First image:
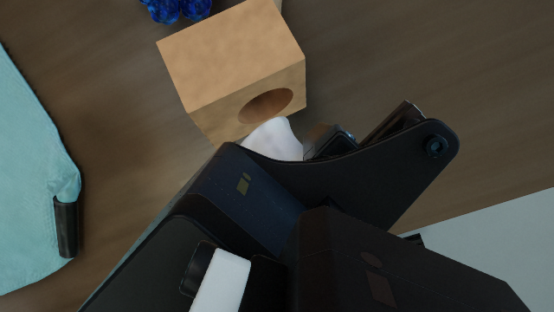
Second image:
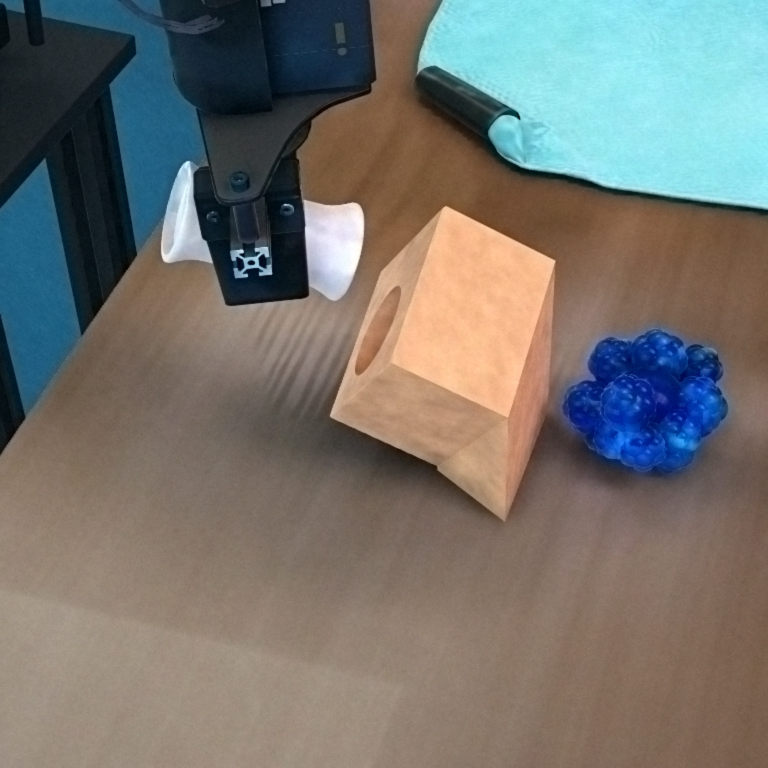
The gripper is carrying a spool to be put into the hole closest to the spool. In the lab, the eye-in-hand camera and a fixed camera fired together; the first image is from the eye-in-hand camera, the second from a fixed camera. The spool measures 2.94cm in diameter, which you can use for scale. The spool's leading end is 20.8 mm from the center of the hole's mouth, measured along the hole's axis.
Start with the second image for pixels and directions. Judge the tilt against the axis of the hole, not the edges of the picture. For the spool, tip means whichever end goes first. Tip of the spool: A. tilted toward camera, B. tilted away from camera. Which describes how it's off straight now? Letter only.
B
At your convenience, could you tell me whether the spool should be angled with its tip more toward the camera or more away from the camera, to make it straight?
Toward
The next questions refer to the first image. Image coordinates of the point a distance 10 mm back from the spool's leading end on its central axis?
(275, 157)
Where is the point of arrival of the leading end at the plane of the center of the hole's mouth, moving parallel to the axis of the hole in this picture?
(241, 101)
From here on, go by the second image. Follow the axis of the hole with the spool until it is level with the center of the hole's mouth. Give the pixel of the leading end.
(408, 282)
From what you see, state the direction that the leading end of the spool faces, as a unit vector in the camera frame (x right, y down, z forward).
[0.93, 0.20, 0.32]
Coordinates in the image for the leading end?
(346, 252)
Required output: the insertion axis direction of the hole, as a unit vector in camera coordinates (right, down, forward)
[0.88, 0.41, 0.22]
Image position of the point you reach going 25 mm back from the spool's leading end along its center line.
(265, 233)
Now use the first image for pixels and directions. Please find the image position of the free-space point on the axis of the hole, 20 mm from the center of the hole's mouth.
(283, 141)
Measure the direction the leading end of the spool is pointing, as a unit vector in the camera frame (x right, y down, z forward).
[-0.63, -0.72, 0.28]
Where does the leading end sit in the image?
(260, 140)
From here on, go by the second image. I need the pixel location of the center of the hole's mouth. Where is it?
(377, 330)
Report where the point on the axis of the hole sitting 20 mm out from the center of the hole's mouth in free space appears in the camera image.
(319, 302)
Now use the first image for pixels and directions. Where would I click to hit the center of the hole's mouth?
(265, 106)
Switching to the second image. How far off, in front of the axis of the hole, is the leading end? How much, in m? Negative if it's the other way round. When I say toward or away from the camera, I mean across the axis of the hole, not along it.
0.0103
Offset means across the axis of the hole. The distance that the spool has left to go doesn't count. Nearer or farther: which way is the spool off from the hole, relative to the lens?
Nearer
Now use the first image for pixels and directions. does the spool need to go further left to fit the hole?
no
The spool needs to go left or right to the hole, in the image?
Right
